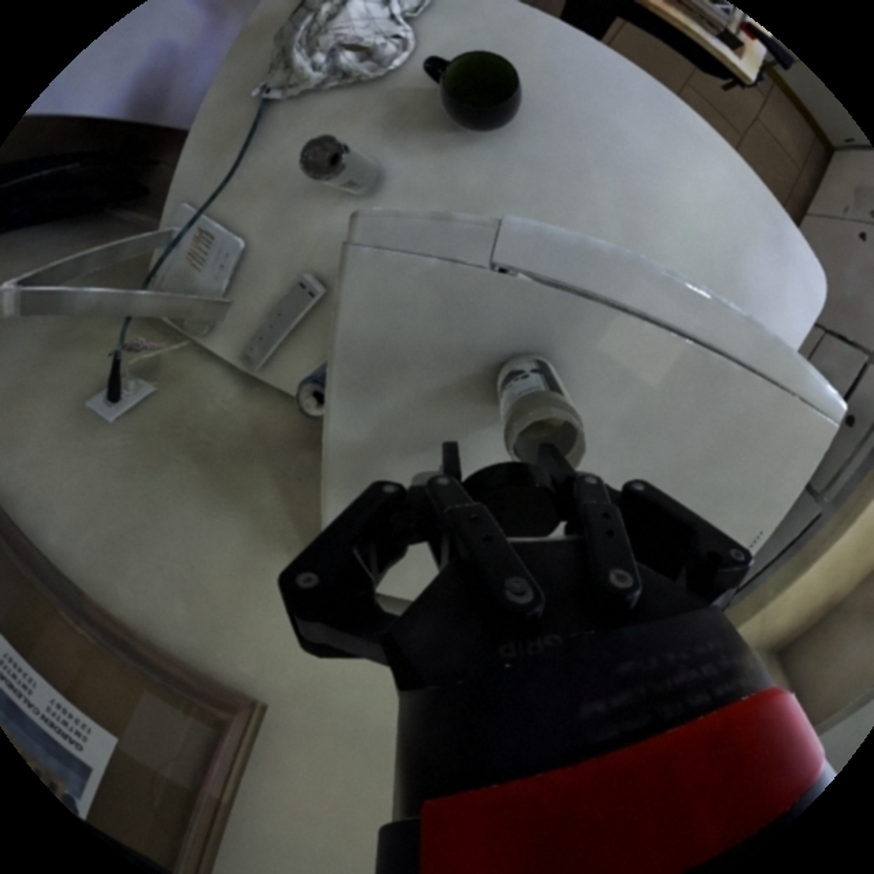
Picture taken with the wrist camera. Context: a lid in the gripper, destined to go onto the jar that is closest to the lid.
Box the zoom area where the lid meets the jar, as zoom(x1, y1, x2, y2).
zoom(390, 340, 690, 640)
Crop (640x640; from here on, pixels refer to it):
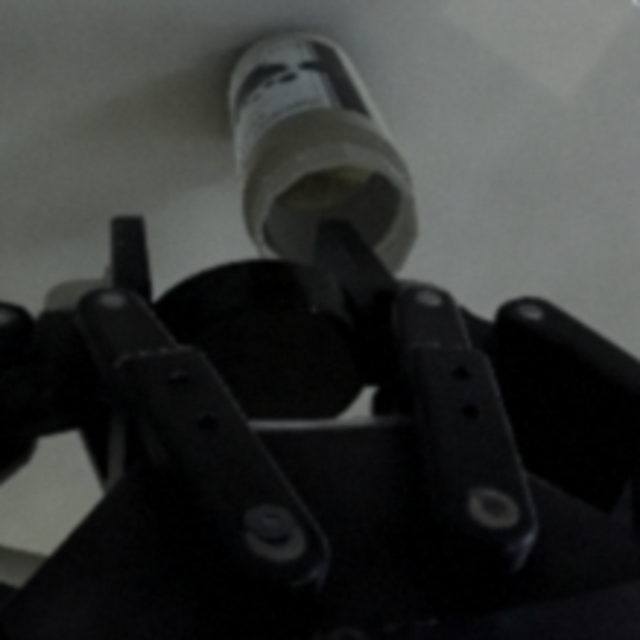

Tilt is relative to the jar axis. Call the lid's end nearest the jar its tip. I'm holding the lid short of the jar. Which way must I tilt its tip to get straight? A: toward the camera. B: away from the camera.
B

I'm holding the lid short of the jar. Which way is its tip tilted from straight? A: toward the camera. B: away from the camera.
A
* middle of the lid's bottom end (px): (248, 340)
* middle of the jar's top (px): (337, 234)
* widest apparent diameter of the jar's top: 165 px
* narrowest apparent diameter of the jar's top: 137 px
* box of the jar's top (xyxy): [254, 159, 418, 301]
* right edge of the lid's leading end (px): (358, 315)
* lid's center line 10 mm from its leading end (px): (255, 380)
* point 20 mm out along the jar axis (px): (352, 286)
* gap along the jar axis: 32 mm
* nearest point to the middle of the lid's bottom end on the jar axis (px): (362, 321)
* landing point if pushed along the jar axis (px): (240, 251)
